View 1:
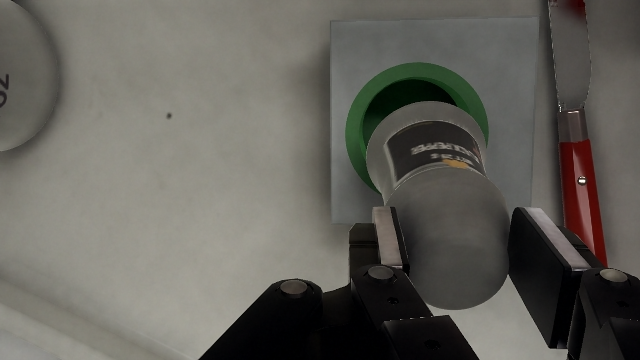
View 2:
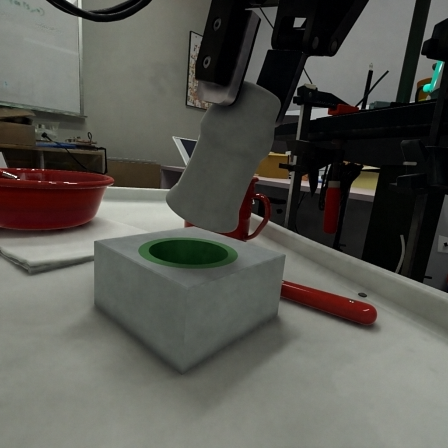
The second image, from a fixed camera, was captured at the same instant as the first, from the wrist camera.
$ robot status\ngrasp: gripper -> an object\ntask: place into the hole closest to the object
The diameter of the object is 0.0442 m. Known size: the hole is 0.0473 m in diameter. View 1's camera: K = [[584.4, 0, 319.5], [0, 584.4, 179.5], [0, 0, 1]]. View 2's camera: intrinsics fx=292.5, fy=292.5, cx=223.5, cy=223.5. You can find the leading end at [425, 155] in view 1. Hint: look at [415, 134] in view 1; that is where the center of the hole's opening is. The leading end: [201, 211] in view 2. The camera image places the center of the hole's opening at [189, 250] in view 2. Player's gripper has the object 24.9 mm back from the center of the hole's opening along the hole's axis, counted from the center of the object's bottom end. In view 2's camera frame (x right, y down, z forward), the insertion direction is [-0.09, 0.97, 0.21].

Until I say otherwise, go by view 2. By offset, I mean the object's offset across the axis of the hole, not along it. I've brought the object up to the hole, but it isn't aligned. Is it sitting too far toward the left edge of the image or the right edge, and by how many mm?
The right edge, 5.8 mm

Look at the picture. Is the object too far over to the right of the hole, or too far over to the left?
right

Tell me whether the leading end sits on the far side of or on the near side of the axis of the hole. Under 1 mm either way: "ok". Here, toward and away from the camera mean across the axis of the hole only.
near side

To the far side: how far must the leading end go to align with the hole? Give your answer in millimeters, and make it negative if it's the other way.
2.9

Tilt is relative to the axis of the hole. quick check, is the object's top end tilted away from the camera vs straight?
no

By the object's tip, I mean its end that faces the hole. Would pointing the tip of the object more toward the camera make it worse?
No
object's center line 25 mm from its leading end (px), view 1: [434, 189]
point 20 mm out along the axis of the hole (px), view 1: [418, 137]
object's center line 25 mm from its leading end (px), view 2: [219, 172]
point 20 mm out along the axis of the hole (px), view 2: [191, 218]
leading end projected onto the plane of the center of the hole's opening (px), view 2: [198, 252]
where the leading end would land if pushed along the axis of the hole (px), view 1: [421, 149]

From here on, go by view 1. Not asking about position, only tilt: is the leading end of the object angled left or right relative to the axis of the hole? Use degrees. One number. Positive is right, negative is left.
-4

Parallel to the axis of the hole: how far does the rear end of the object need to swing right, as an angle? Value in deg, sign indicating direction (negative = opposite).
-4
